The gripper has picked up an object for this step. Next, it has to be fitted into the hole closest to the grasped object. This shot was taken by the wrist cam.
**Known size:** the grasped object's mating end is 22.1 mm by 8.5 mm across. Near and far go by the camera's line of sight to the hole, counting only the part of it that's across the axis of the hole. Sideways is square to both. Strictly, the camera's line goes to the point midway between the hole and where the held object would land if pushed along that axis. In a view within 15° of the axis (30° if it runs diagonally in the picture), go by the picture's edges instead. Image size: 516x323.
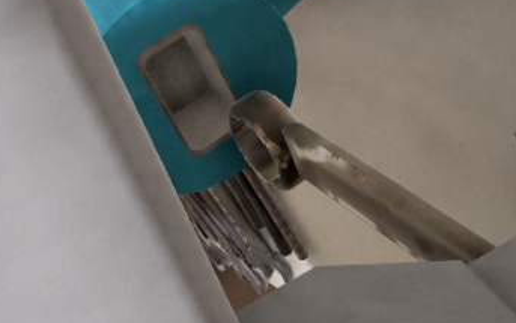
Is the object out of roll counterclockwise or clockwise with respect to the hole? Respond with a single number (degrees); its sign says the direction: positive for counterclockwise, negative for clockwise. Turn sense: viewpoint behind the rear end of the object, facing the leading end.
-4
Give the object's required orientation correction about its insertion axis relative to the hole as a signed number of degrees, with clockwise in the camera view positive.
-4°
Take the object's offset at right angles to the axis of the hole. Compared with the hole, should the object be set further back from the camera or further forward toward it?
Further forward
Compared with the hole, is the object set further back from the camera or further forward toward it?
Further back
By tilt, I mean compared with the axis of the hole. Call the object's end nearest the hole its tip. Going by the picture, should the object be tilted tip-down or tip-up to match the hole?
tip-up
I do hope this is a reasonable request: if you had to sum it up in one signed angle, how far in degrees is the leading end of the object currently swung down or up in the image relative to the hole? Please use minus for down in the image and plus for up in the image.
-7°
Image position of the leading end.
(244, 124)
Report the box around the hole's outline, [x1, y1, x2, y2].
[138, 24, 245, 155]
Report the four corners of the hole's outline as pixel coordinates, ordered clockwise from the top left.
(138, 60), (195, 24), (245, 120), (194, 155)
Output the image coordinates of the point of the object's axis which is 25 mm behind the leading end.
(307, 164)
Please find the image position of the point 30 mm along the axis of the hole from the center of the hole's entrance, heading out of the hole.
(255, 154)
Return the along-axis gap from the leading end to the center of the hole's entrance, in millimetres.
2.3
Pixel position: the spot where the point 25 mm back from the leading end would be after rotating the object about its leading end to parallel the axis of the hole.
(298, 176)
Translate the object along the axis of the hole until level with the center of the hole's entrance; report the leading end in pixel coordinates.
(240, 120)
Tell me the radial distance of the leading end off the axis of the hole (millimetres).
14.0
